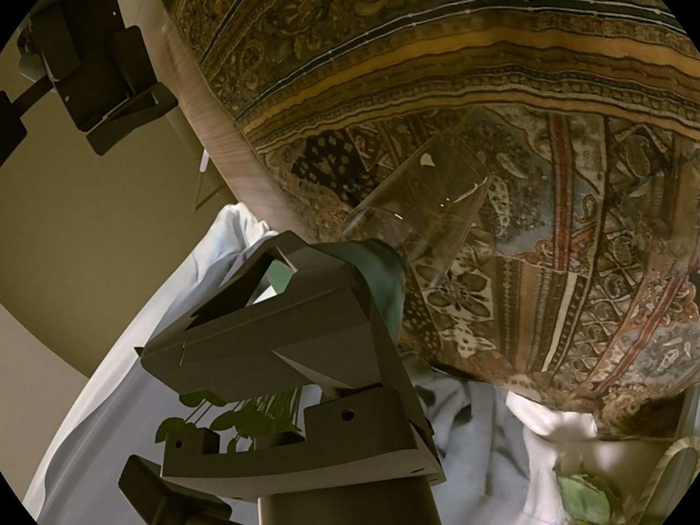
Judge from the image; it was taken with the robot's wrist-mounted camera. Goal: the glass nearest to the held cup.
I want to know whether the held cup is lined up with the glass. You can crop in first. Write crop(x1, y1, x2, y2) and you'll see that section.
crop(310, 160, 500, 350)
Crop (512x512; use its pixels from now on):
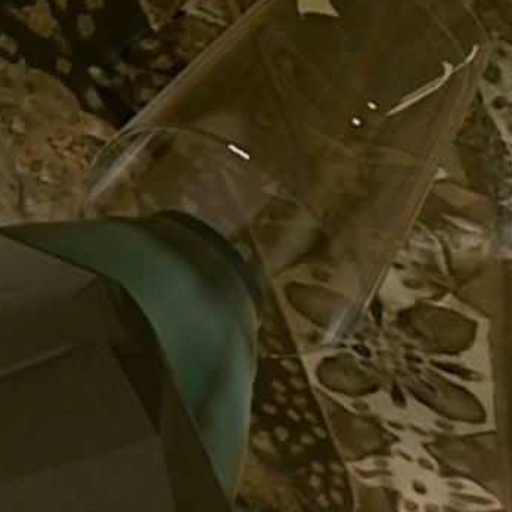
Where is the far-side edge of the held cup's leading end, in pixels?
(179,303)
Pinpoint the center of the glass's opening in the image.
(214,253)
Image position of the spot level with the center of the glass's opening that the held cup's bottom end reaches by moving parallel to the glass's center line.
(220,248)
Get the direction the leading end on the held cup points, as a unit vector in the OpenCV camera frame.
[0.68, -0.60, 0.42]
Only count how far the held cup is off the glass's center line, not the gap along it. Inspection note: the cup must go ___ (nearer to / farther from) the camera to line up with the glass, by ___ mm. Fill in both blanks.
Farther from, 3 mm
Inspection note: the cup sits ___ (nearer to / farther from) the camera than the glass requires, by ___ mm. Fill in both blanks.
Nearer to, 3 mm
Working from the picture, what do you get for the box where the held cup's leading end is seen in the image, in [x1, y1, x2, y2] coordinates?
[142, 208, 265, 334]
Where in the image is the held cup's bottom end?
(201,273)
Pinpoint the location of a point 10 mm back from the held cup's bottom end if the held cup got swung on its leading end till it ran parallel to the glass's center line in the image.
(176,308)
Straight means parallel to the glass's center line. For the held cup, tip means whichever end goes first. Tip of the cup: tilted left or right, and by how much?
Right by 8°
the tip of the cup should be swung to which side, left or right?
left
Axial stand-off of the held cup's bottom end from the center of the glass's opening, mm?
8 mm
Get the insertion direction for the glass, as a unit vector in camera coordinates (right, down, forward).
[0.57, -0.70, 0.43]
